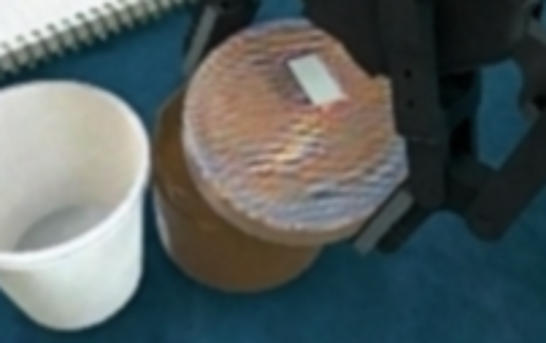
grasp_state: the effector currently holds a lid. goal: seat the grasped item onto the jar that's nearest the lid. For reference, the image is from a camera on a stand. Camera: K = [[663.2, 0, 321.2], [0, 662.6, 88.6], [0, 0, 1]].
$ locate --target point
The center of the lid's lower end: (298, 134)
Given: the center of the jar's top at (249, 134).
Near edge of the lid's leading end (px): (289, 245)
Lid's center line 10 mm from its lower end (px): (302, 122)
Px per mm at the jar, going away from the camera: 2.0
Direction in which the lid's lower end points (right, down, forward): [-0.16, 0.49, 0.86]
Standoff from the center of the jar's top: 18.9 mm
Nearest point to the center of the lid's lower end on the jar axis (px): (250, 103)
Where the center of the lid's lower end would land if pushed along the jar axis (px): (294, 163)
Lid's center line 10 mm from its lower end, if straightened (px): (301, 117)
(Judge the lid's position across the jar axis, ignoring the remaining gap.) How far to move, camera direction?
12.6 mm away from the camera.
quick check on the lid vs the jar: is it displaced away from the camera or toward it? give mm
toward the camera, 12.6 mm
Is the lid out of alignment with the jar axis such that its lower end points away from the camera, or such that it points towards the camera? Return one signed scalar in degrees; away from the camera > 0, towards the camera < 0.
12
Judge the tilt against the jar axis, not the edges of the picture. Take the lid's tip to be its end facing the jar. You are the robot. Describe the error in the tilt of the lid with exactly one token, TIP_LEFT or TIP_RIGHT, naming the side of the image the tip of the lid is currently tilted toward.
TIP_LEFT
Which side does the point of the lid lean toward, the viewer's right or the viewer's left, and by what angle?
The viewer's left, 3°
